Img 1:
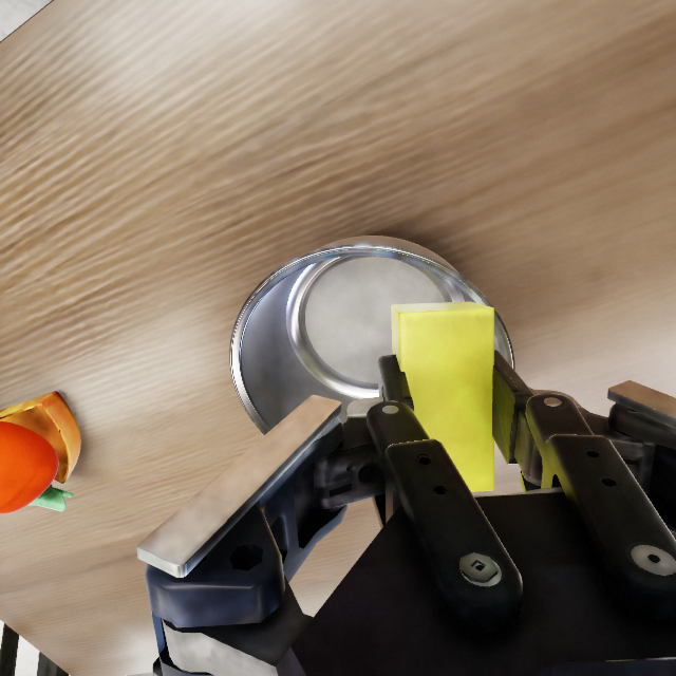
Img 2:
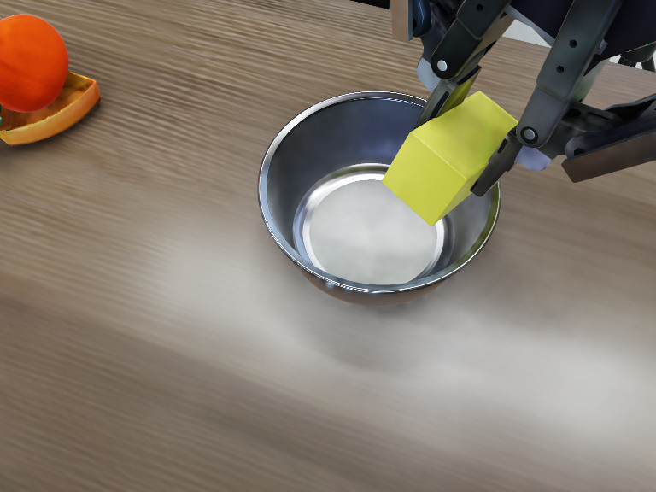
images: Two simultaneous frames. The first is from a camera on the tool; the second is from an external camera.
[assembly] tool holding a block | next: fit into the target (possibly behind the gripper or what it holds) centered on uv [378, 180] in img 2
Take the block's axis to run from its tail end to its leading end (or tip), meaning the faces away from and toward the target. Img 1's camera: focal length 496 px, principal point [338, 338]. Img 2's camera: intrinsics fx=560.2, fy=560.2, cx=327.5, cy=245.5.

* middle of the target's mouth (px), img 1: [367, 380]
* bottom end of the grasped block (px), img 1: [432, 382]
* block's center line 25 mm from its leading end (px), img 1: [446, 401]
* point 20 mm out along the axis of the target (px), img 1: [362, 410]
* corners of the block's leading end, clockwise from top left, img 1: [390, 304], [471, 300], [472, 456], [395, 459]
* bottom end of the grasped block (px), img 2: [440, 178]
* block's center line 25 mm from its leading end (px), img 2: [468, 138]
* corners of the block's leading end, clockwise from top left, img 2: [379, 182], [448, 136], [493, 175], [430, 228]
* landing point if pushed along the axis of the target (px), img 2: [435, 197]
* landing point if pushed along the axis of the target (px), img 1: [431, 359]
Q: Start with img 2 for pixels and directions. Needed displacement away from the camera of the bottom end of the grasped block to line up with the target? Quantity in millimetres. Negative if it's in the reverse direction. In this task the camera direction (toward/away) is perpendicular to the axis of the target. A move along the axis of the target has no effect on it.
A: 4.2
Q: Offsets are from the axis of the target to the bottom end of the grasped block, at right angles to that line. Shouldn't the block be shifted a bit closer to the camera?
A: No
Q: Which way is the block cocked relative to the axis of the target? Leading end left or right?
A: left
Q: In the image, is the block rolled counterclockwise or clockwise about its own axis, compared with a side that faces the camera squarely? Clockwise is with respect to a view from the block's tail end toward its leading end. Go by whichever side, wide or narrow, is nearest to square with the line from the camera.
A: clockwise
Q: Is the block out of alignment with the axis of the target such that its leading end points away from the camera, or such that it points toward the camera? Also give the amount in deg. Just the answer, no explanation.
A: toward, 14°
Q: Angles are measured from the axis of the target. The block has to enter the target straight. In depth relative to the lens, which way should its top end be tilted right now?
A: Toward the lens
